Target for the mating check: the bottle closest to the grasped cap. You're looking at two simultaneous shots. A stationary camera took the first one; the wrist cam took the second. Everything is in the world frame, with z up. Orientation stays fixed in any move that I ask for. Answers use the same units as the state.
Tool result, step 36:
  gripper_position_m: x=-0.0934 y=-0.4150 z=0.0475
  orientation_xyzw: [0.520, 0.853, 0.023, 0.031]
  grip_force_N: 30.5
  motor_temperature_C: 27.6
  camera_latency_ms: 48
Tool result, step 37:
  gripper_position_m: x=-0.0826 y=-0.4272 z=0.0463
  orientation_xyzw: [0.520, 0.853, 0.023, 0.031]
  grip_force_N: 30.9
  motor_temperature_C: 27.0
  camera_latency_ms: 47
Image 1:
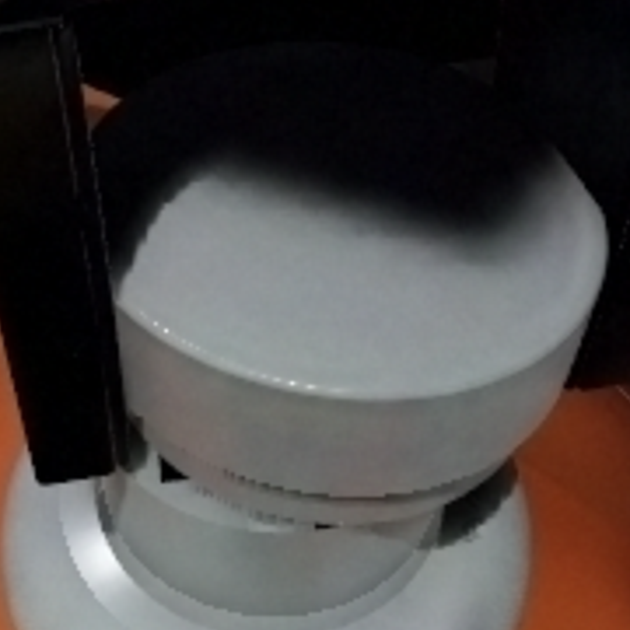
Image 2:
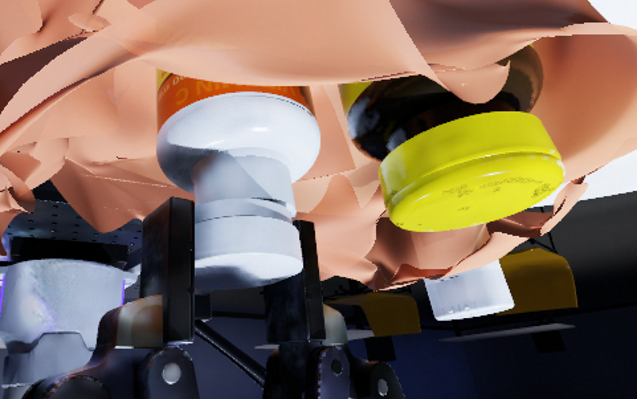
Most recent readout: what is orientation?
[0.520, 0.853, 0.023, 0.031]
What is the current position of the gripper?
x=-0.0826 y=-0.4272 z=0.0463
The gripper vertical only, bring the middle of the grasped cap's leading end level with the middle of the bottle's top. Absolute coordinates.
x=-0.0826 y=-0.4272 z=0.0446
